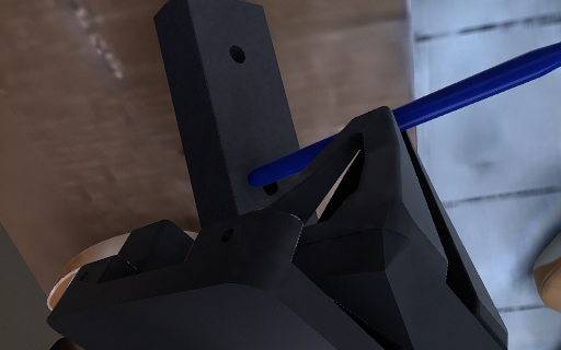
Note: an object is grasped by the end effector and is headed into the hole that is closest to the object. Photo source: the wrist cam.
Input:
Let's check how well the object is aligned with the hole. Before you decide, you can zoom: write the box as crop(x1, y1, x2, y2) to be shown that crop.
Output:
crop(200, 120, 320, 240)
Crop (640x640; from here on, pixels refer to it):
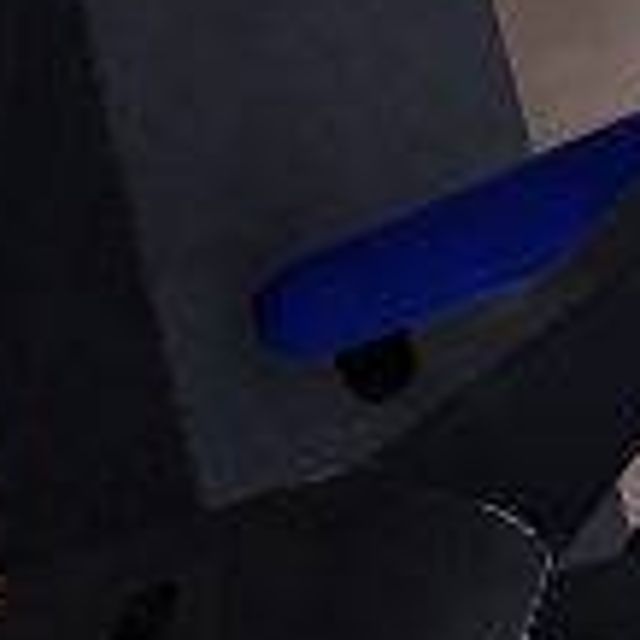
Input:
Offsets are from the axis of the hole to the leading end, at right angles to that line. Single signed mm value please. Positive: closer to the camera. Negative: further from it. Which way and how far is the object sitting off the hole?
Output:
9.1
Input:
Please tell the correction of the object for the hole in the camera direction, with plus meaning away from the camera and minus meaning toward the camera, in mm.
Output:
+9.1 mm
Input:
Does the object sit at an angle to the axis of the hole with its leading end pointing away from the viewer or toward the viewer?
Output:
toward
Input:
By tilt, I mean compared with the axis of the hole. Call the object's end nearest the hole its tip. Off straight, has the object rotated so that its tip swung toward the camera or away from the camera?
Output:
Toward the camera
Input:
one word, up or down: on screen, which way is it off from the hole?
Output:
up
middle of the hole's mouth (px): (374, 354)
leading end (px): (279, 320)
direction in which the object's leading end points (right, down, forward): [-0.74, 0.30, 0.60]
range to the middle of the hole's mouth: 21.1 cm
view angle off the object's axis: 50 degrees
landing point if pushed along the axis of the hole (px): (273, 322)
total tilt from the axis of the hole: 7 degrees
